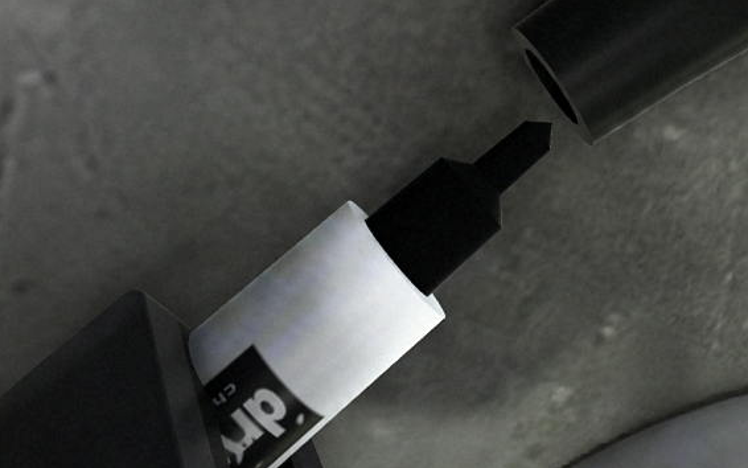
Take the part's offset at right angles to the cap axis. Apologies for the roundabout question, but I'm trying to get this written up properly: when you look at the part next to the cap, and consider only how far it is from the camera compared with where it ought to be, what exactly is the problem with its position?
It's too close to the camera

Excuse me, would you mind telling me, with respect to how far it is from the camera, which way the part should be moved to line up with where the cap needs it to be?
Farther from the camera

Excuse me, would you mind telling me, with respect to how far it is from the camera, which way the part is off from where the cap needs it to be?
Too near the camera

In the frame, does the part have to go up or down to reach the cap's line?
It has to go up in the frame.

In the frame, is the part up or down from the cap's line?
It's down from the line in the frame.

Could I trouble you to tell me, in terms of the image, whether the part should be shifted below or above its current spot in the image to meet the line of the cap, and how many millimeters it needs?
Above, 3.4 mm

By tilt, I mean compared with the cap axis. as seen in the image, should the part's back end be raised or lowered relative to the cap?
it should be raised.

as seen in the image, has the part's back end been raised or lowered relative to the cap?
it's been lowered.
